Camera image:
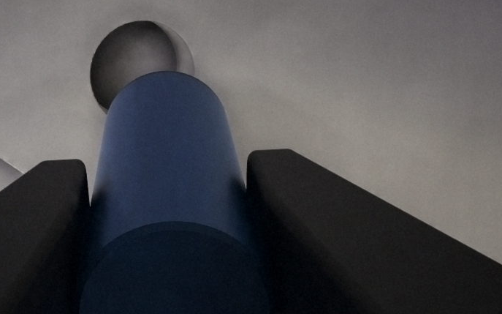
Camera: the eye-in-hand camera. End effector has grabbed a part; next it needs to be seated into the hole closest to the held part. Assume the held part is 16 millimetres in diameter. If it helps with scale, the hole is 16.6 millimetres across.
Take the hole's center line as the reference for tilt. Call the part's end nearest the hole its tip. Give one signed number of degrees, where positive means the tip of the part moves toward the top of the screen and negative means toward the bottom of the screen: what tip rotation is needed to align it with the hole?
-7
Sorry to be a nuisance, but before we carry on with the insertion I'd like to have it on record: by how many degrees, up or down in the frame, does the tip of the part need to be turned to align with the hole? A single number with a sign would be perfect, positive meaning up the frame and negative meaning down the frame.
-7°
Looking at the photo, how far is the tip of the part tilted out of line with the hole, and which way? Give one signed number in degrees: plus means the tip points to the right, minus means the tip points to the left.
11°
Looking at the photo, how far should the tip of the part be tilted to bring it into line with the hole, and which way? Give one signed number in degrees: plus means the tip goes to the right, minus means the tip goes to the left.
-11°
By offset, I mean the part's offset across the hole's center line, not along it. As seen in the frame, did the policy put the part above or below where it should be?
Below
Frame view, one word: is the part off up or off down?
down
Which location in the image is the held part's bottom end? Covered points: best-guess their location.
(166,130)
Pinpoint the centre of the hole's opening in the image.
(143,75)
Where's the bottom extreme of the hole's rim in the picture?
(143,128)
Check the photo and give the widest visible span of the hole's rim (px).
108
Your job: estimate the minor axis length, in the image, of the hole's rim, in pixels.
103
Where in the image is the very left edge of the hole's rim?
(90,76)
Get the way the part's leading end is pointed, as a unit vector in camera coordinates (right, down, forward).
[-0.02, -0.40, 0.92]
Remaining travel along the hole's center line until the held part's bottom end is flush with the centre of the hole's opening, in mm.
Can't tell exactly when looking along the axis: probably 23 to 38 mm. A look from the side would settle it.
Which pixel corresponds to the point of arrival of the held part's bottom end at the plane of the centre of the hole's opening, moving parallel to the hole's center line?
(131,100)
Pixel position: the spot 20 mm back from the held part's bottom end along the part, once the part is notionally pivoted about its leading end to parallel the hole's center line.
(204,163)
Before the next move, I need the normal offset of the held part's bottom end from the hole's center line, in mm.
4.3
